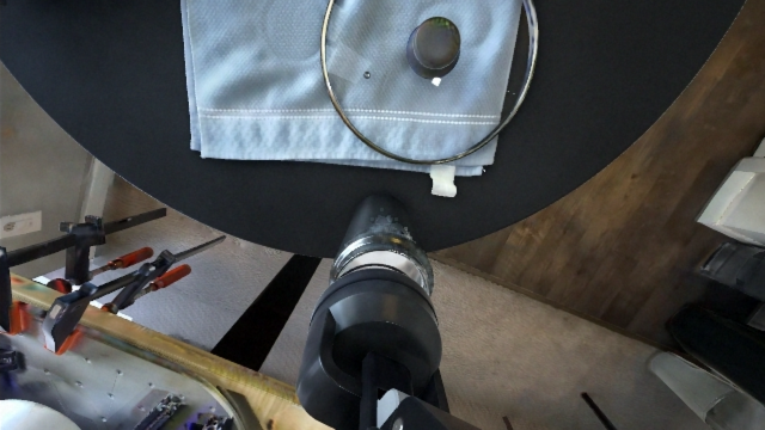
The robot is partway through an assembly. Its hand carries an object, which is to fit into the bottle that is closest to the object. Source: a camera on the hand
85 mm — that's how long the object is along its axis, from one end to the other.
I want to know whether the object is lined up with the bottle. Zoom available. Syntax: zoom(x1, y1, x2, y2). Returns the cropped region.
zoom(250, 190, 450, 390)
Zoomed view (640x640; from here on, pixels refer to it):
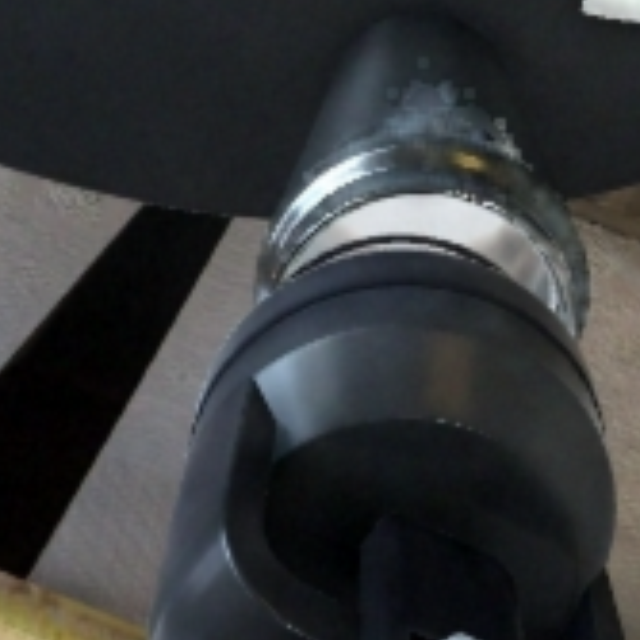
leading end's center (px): [397, 374]
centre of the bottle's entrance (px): [422, 334]
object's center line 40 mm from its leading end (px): [399, 501]
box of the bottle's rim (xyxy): [273, 196, 570, 464]
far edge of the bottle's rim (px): [418, 464]
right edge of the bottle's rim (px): [572, 338]
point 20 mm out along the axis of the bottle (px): [422, 383]
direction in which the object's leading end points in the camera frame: [-0.04, -0.23, 0.97]
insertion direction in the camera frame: [0.00, -0.23, 0.97]
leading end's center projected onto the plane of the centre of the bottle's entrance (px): [399, 344]
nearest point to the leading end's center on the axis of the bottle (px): [422, 364]
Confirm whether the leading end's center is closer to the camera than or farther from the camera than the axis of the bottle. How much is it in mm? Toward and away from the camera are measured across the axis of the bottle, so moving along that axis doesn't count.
farther, 2.6 mm
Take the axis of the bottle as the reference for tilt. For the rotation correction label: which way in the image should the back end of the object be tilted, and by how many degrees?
Left, 2.0°
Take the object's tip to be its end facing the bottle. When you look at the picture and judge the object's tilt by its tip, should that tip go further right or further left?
The tip should go further right.
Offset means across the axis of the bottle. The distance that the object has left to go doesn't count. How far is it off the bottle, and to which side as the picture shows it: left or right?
5.3 mm to the left
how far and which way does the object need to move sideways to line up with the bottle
5.3 mm right
